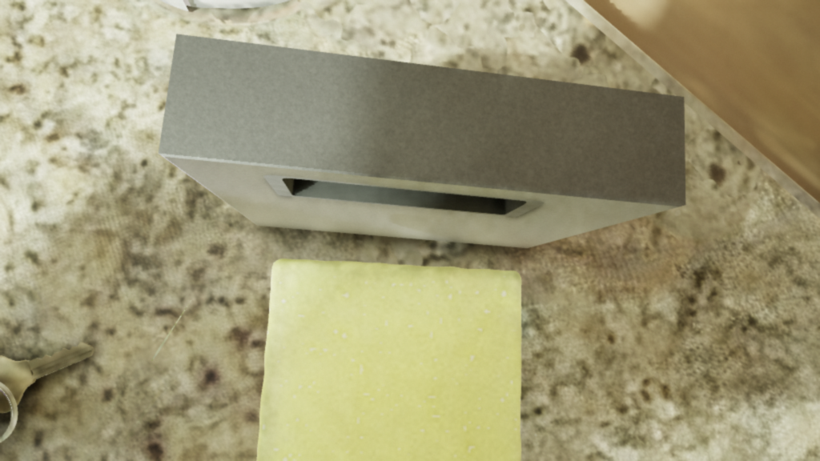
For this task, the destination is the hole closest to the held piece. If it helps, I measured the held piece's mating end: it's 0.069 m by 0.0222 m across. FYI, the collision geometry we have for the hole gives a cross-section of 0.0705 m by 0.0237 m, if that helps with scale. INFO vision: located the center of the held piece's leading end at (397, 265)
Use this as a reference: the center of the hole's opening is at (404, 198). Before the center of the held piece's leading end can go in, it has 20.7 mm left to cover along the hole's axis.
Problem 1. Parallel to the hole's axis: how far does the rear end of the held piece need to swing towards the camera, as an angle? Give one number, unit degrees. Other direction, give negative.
-1

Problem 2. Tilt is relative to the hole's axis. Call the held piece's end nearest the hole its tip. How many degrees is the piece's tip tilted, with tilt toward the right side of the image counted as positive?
-2°

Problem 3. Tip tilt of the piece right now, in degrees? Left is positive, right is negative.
+2°

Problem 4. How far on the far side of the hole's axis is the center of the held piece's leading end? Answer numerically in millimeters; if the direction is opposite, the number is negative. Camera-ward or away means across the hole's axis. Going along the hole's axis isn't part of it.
-1.8

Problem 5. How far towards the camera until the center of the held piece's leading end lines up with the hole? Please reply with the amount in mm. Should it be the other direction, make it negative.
-1.8

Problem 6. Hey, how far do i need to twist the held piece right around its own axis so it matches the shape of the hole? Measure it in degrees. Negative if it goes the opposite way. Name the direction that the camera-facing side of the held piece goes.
5

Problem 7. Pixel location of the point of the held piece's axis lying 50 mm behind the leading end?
(390, 444)

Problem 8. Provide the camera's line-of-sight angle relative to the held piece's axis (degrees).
86°

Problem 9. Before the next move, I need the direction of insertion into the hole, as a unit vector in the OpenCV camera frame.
[0.07, -0.99, 0.14]

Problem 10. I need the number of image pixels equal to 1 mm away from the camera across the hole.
0.7

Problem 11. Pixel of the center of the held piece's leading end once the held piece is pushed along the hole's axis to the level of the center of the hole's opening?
(402, 196)
